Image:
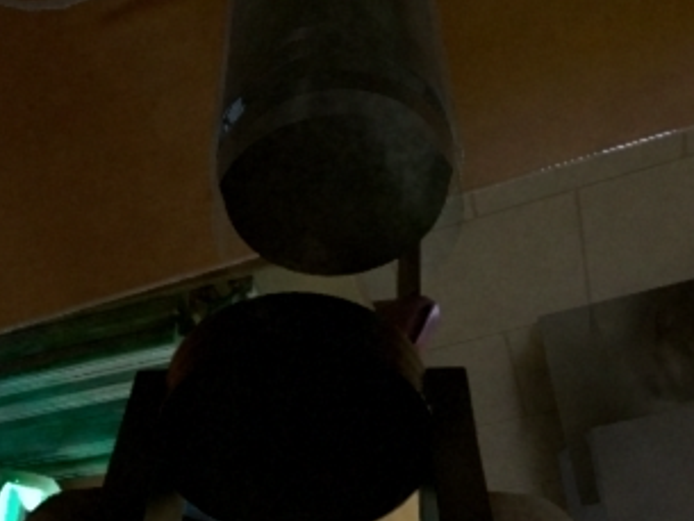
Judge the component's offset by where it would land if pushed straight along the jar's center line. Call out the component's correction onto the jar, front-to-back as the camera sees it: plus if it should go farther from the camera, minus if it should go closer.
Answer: -24 mm
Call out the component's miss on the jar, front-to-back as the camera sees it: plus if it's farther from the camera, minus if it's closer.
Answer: +24 mm
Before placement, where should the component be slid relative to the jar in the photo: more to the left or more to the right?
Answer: It should be slid more to the right.
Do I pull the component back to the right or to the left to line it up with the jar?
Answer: right
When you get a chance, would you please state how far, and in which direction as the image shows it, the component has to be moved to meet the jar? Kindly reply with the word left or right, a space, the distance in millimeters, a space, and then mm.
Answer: right 7 mm
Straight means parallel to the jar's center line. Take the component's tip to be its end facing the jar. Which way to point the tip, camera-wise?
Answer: Toward the camera.
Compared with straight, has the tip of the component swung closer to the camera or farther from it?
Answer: farther
